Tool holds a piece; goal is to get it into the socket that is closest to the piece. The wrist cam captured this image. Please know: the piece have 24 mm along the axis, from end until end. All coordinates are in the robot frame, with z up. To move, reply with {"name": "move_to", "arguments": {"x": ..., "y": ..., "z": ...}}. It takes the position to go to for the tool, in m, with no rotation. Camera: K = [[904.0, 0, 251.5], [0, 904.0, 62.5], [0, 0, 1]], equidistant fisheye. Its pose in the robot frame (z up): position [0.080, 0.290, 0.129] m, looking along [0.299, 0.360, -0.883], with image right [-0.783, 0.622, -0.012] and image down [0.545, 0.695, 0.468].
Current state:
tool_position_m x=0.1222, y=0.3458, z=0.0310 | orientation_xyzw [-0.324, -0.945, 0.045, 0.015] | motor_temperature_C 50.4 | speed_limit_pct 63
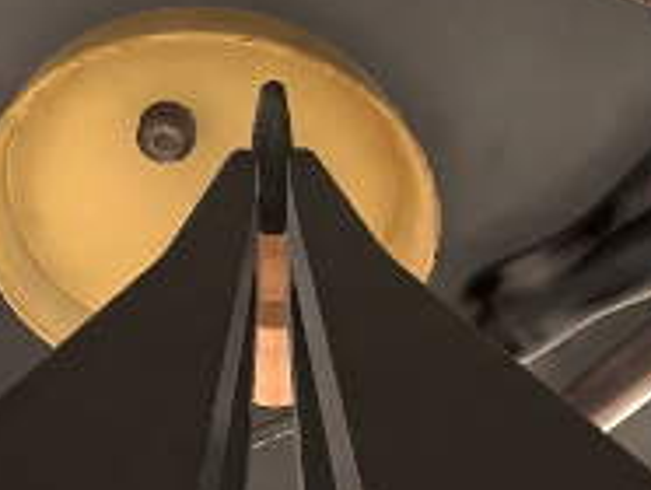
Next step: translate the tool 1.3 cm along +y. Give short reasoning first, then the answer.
Now at x=0.1222, y=0.3458, z=0.0310
Move by x=0.0000, y=0.0130, z=0.0000
x: 0.1222 + 0.0000 = 0.1222
y: 0.3458 + 0.0130 = 0.3588
z: 0.0310 + 0.0000 = 0.0310
Answer: {"name": "move_to", "arguments": {"x": 0.1222, "y": 0.3588, "z": 0.0310}}
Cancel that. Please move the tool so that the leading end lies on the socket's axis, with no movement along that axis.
{"name": "move_to", "arguments": {"x": 0.1214, "y": 0.3452, "z": 0.0272}}
